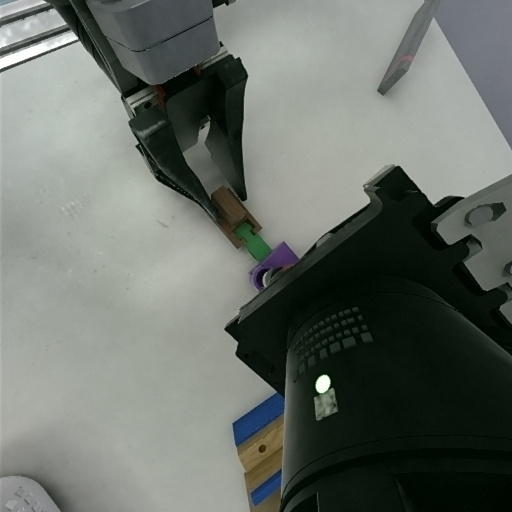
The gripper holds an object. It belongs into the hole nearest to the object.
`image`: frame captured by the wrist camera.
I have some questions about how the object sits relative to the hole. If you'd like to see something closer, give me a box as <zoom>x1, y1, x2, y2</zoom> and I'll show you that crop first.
<zoom>220, 230, 320, 330</zoom>
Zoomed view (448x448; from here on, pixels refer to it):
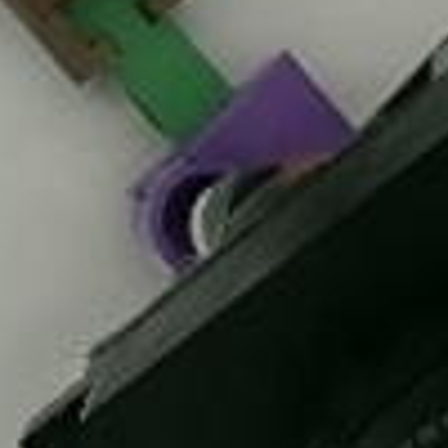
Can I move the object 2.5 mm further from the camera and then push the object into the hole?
No. Swing the object's rear end 4° toward the bottom of the picture and 4° nearer to the camera, pivoting on its leading end. Then make that move, and slide it straight in.
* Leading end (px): (229, 226)
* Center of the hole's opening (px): (211, 219)
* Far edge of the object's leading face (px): (268, 233)
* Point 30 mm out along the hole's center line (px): (245, 225)
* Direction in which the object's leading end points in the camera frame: [-0.30, 0.11, 0.95]
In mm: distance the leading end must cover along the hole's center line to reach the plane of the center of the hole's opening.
Hard to tell at this size: roughly 17 to 43 mm. A closer look would help.
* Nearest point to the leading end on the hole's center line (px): (240, 224)
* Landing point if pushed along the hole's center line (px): (201, 221)
